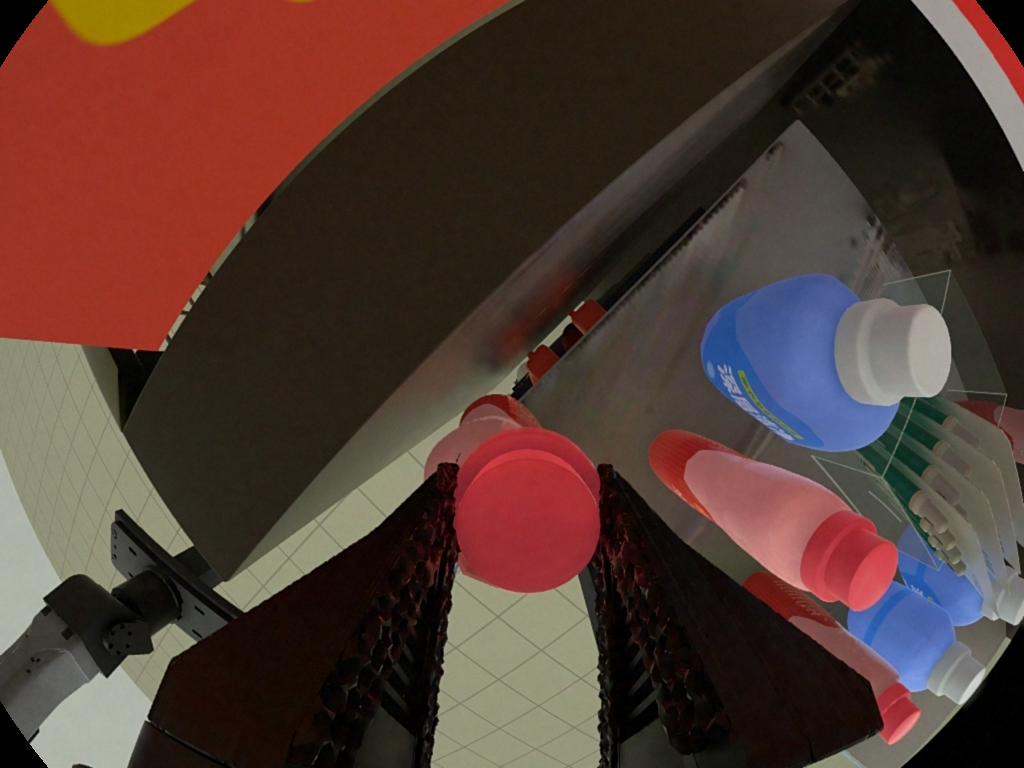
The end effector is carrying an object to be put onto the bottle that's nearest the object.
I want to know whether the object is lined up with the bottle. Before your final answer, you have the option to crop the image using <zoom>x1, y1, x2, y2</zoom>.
<zoom>350, 340, 680, 670</zoom>
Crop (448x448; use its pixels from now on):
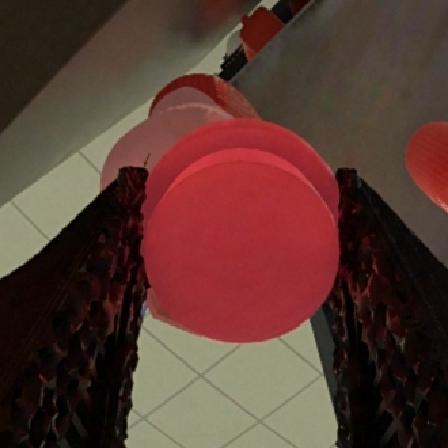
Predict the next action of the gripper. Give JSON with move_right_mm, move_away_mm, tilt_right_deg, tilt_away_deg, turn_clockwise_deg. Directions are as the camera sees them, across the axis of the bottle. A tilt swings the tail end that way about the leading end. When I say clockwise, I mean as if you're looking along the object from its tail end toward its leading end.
{"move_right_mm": -7.1, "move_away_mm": 19.2, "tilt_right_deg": 1, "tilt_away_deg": 5, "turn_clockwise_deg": 0}
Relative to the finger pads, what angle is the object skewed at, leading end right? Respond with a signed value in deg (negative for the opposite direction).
-1
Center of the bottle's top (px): (201, 277)
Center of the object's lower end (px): (241, 215)
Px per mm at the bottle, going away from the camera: 4.1
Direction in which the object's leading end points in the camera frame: [0.03, 0.05, 1.00]
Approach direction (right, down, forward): [0.02, -0.04, 1.00]
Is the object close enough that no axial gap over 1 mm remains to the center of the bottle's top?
No
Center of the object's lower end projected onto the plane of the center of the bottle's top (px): (240, 195)
